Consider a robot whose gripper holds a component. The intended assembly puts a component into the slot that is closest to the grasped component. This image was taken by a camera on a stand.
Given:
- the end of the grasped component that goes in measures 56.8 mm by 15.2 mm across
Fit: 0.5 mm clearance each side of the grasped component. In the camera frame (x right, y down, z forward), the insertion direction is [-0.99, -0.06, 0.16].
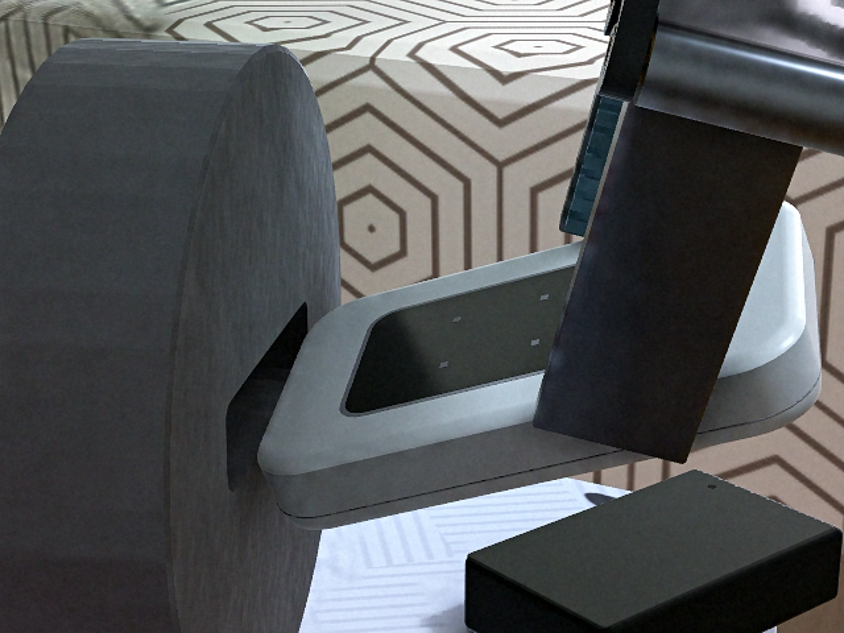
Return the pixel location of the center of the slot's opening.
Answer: [270, 390]
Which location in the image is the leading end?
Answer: [293, 419]
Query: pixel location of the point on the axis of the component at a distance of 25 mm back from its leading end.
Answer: [423, 387]
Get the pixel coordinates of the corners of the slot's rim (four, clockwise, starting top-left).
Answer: [307, 296], [308, 376], [228, 500], [225, 407]
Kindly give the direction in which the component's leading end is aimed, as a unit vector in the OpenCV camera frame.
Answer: [-0.92, 0.23, 0.31]
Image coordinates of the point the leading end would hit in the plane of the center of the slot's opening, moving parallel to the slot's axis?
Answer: [273, 417]
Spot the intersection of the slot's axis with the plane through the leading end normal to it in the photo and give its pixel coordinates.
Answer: [290, 392]
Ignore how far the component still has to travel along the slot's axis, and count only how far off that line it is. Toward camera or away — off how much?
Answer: 3.3 mm away from the camera.
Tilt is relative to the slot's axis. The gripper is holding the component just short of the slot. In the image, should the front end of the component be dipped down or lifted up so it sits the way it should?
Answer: up
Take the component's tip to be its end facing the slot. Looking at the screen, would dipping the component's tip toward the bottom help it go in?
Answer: No
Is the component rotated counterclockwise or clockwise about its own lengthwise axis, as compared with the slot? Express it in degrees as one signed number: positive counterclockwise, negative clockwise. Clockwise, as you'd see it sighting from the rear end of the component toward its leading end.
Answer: 11
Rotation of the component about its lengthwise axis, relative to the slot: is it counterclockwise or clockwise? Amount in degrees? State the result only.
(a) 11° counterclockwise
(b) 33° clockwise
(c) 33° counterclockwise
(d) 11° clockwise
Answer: a
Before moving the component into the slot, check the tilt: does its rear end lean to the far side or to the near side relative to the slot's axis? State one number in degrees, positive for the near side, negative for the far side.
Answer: 11
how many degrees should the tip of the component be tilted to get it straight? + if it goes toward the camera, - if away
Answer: +11°
